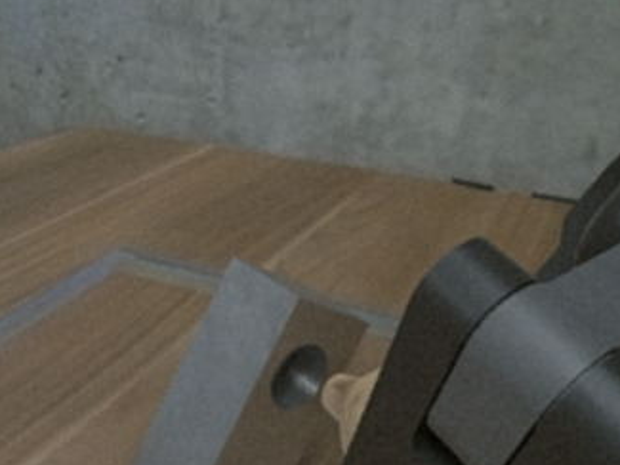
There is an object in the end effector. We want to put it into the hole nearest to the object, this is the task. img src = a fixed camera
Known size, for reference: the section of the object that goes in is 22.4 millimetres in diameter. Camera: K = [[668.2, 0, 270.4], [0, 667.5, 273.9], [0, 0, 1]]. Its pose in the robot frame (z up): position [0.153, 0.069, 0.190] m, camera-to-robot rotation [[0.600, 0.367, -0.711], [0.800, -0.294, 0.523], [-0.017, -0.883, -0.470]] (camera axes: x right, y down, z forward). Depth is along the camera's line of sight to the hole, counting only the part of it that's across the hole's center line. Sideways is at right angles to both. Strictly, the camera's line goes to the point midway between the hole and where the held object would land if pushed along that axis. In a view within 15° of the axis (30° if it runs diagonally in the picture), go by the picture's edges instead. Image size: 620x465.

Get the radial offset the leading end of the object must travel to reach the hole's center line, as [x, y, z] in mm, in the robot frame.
[0.0, -3.9, 0.0]

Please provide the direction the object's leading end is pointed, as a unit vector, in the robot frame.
[-0.99, 0.00, -0.16]

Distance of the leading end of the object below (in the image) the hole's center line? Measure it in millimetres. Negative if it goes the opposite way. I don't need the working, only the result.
-3.0

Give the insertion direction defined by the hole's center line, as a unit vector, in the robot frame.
[-1.00, 0.00, 0.00]

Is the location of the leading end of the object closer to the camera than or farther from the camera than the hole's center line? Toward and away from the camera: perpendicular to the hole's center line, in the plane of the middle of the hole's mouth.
Farther

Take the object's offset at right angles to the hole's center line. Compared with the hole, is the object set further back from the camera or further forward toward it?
Further back

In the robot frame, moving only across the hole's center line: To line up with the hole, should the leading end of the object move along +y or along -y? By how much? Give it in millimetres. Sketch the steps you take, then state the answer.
Move down in the image ≈ 3.0 mm, along [0.00, -0.76, -0.65]
Move farther from the camera ≈ -2.5 mm, along [0.00, 0.65, -0.76]
y: 3.0 × -0.76 + -2.5 × 0.65 = -3.9 mm
=> 3.9 mm -y

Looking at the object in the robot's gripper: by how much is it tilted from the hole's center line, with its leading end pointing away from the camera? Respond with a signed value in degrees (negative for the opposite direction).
+7

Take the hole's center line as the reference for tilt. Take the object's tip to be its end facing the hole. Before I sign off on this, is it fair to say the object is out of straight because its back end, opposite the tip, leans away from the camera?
No
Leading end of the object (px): (334, 391)
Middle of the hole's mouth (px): (299, 377)
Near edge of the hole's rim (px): (280, 363)
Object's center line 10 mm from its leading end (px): (356, 402)
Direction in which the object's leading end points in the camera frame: [-0.59, -0.22, 0.78]
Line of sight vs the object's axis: 48°
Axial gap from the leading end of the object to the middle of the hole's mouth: 12.2 mm
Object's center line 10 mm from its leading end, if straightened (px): (356, 407)
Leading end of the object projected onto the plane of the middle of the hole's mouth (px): (309, 372)
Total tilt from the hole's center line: 9°
